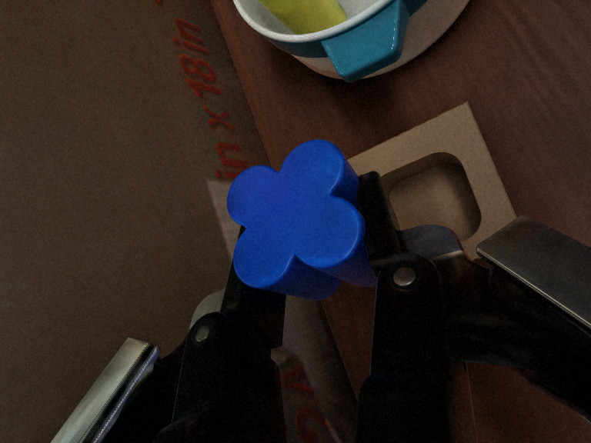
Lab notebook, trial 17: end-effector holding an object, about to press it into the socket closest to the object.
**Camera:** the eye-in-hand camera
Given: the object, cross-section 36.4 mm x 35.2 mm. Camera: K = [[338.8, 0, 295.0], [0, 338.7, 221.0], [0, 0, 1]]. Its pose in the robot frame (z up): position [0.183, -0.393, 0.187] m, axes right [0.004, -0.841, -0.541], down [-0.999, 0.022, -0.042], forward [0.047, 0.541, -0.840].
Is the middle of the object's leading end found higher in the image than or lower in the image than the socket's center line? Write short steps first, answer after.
Leading end at (335, 245), socket at (422, 205)
Gap along the axis ≈ 36.0 mm
Pushed straight in, it lands at (371, 243)
Its miss has a component of 44.0 px toward the bottom of the picture
Scale that way ≈ 2.31 px/mm
Offset = 44.0 / 2.31 = 19.0 mm
Answer: Lower

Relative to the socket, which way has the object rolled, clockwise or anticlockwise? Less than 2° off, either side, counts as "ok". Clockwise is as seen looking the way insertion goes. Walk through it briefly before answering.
Across its leading end, its midline runs from (291, 259) to (384, 228)
Matched to the socket, that would run from (291, 258) to (384, 230)
So it's rolled about 1° anticlockwise
Answer: ok

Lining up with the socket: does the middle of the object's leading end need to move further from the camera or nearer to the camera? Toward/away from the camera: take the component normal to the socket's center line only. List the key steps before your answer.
Leading end at (335, 245), socket at (422, 205)
Gap along the axis ≈ 36.0 mm
Pushed straight in, it lands at (371, 243)
Its miss has a component of 46.2 px further from the camera
Scale that way ≈ 2.32 px/mm
Offset = 46.2 / 2.32 = 19.9 mm
Answer: Nearer

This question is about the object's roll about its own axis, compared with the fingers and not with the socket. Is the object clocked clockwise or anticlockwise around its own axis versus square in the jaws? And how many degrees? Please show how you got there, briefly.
Across its leading end, its midline runs from (291, 259) to (384, 228)
Square in the fingers, that would run from (291, 259) to (384, 228)
So it's rolled about 0°
Answer: 0°

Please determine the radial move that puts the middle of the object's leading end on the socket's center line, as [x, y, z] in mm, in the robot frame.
[16.3, -22.2, 0.0]

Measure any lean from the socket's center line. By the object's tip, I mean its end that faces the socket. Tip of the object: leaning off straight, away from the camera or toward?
Away

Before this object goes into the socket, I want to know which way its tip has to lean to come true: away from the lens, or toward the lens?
Toward the lens

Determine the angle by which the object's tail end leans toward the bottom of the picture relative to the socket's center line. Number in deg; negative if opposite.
-14

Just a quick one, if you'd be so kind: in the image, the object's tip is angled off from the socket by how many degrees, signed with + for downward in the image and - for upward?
+14°

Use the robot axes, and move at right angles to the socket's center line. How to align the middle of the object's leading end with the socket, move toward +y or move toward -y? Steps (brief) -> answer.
Move toward the bottom of the picture ≈ -19.0 mm, along [-0.99, 0.13, 0.00]
Move further from the camera ≈ -20.0 mm, along [0.13, 0.99, 0.00]
y: -19.0 × 0.13 + -20.0 × 0.99 = -22.3 mm
Answer: -y

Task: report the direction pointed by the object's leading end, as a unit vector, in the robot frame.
[-0.23, 0.11, -0.97]

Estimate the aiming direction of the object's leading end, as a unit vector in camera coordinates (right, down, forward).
[0.43, 0.28, 0.86]
